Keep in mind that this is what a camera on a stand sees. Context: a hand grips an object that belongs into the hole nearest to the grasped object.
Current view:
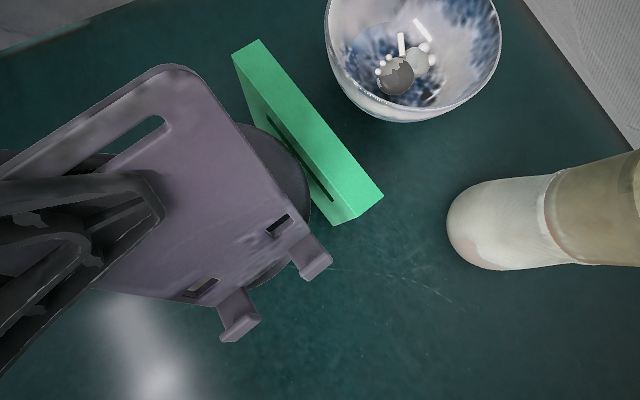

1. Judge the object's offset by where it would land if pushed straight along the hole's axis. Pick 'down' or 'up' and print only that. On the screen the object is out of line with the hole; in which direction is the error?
up
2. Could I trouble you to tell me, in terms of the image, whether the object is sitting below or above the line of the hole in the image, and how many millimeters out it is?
Above, 2.7 mm
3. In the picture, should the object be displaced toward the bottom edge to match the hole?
Yes
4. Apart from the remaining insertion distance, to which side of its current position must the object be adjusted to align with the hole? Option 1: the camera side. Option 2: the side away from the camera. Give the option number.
2
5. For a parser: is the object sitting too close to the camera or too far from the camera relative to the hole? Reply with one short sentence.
It is too close to the camera.
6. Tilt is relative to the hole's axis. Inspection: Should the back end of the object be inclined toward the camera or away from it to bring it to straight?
The back end should be inclined 4° toward the camera.
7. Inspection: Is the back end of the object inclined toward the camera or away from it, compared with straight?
The back end is inclined 4° away from the camera.
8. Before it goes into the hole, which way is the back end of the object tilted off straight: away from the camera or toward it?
The back end is tilted 4° away from the camera.
